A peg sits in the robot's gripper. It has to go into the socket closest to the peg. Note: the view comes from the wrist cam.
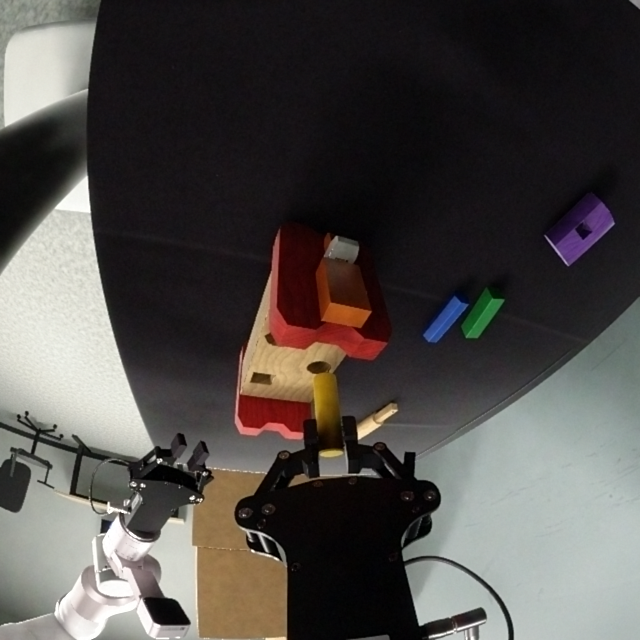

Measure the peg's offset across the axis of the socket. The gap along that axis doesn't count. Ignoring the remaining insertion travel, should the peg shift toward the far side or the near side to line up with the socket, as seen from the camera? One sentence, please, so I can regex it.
It should shift toward the near side.

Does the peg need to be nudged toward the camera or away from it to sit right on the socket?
Toward it

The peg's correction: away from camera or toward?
Toward the camera.

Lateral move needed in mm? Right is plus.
-3 mm
